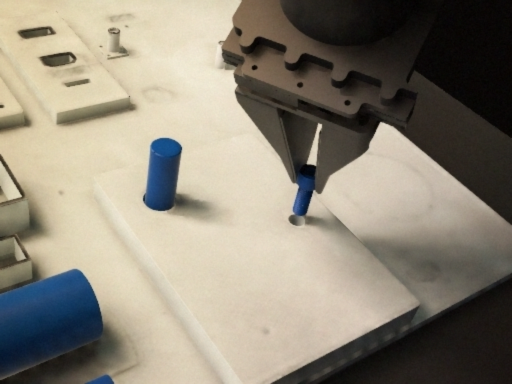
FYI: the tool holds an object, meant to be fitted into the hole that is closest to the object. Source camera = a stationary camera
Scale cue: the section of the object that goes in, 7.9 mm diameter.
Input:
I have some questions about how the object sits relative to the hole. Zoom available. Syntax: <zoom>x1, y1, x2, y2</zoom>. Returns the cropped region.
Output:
<zoom>250, 140, 350, 240</zoom>
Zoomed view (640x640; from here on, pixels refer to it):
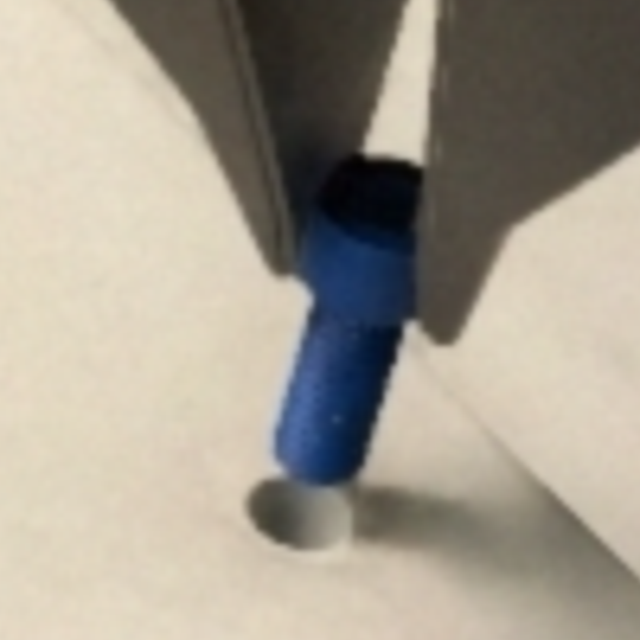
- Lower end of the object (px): (318, 454)
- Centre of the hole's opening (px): (299, 512)
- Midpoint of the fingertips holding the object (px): (383, 245)
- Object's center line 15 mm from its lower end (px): (356, 321)
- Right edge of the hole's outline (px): (350, 527)
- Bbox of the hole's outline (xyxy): [247, 475, 351, 549]
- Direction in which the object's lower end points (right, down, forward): [-0.17, 0.74, 0.66]
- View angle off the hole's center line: 48°
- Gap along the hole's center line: 5.0 mm
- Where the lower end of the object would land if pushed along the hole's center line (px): (305, 497)
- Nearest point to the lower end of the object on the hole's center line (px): (312, 469)

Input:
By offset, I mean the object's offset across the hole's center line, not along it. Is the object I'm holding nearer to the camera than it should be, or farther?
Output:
It's farther than it should be.
